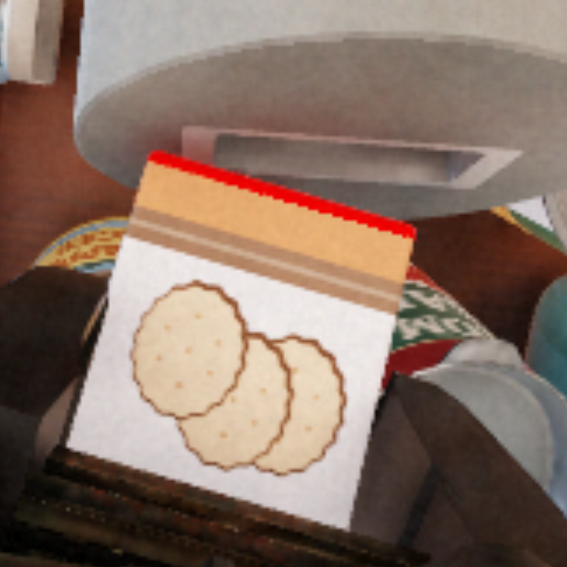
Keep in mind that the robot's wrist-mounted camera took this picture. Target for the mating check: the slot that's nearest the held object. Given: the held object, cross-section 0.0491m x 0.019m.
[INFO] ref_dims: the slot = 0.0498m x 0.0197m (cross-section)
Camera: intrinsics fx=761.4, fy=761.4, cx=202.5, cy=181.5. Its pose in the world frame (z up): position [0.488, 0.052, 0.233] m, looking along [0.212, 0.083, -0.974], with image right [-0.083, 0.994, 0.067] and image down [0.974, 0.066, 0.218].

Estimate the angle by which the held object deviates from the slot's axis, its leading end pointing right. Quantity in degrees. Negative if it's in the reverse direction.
14

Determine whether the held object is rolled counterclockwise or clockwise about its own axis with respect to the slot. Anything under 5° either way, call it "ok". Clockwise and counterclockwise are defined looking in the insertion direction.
ok

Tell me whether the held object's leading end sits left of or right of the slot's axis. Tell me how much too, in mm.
left, 11.6 mm

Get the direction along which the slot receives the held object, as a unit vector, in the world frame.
[-0.88, 0.00, -0.48]

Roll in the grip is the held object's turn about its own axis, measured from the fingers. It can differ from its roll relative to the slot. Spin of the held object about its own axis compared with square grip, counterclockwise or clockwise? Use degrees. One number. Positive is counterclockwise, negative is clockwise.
2

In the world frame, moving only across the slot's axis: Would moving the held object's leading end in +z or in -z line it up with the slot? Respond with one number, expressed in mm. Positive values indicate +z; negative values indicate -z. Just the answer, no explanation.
0.7

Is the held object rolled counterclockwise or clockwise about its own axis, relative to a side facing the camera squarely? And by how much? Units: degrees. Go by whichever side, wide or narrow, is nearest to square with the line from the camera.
clockwise, 6°
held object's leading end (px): (279,196)
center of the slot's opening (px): (342,160)
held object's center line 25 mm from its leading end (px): (243,329)
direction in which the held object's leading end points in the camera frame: [0.28, -0.94, 0.21]
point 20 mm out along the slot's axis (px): (343,266)
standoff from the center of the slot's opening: 7.6 mm
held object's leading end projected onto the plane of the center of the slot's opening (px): (280,157)
